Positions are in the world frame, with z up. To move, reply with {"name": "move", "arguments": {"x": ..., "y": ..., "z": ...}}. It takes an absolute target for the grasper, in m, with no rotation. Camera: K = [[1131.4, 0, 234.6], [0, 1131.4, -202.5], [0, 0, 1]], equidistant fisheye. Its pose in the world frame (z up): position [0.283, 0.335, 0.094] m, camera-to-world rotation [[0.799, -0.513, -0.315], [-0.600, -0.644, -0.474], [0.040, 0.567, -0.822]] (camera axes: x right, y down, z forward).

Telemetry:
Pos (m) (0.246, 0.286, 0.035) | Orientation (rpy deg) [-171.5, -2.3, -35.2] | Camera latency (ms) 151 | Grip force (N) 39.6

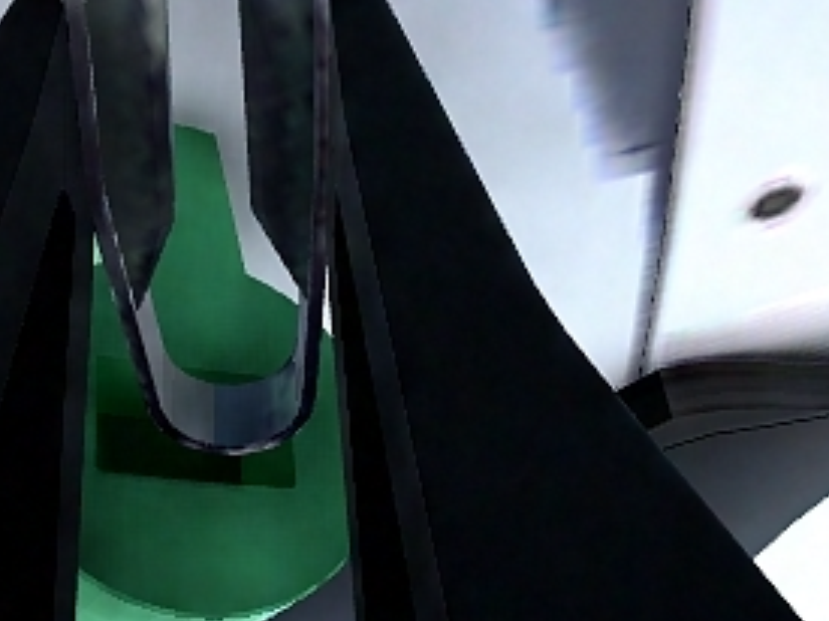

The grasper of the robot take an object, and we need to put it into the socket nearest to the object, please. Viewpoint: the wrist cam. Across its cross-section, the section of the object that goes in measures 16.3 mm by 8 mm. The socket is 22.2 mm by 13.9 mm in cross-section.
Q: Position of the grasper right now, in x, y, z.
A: (0.246, 0.286, 0.035)
